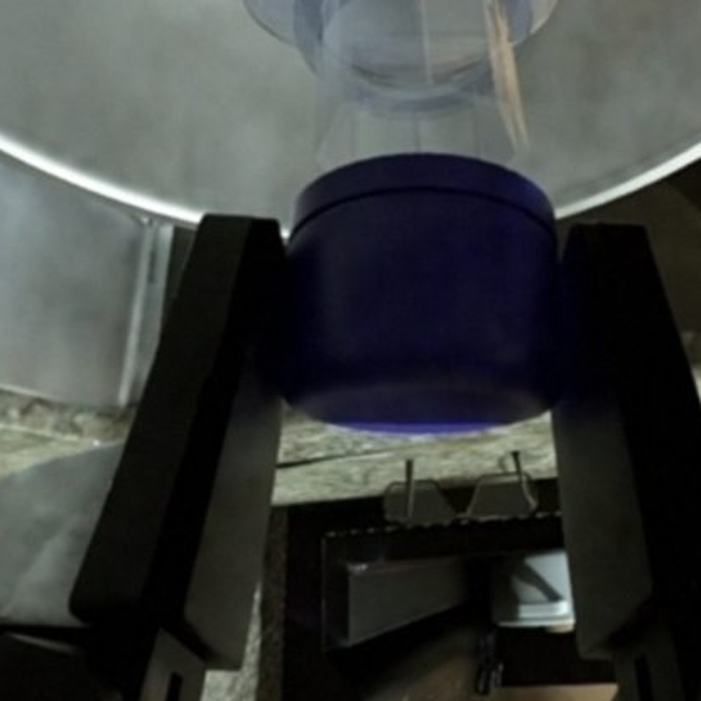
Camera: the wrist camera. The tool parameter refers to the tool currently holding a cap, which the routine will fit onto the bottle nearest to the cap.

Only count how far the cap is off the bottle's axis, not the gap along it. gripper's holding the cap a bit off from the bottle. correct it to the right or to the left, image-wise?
to the right
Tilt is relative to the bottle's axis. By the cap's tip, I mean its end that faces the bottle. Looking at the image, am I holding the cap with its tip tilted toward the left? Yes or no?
No
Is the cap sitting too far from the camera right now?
Yes
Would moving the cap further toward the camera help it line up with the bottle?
Yes
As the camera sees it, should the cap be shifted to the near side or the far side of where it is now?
the near side
